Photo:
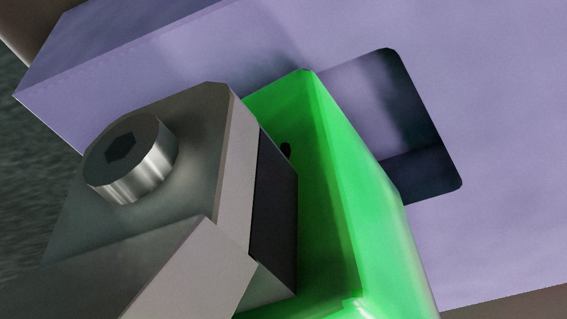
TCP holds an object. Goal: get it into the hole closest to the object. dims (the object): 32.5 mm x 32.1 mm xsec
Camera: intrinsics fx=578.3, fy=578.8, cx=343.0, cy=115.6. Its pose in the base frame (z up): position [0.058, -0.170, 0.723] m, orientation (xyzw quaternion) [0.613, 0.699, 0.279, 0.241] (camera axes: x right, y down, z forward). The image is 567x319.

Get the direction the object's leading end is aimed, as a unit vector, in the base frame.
[0.05, -0.17, -0.98]

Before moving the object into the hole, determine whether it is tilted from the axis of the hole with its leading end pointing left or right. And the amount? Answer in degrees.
left, 10°

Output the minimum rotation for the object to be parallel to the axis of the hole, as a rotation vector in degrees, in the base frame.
[10, 3, 0]

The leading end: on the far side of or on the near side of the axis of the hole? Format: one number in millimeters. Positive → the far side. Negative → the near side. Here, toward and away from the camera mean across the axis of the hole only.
0

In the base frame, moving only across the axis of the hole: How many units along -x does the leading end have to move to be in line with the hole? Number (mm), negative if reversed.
0

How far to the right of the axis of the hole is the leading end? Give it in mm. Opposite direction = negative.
-10

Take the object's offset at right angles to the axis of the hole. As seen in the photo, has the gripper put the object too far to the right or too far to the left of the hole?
It has put it too far to the left.

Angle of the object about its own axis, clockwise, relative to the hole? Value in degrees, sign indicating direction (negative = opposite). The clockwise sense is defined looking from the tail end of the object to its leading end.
-1

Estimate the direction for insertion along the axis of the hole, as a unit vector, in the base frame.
[0.00, 0.00, -1.00]

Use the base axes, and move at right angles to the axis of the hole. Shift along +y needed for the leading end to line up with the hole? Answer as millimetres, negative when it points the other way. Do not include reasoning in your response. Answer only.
10

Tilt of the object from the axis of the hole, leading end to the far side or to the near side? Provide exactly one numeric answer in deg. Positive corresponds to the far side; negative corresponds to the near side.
3
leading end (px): (266, 180)
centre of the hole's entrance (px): (335, 156)
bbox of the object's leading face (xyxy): [104, 58, 402, 270]
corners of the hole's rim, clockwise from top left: (186, 122), (392, 43), (467, 187), (294, 238)
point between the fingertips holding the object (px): (299, 241)
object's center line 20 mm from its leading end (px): (280, 297)
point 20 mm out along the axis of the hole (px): (334, 266)
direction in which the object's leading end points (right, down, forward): [-0.18, -0.65, 0.74]
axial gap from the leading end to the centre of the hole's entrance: 6 mm
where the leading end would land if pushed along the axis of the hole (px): (270, 151)
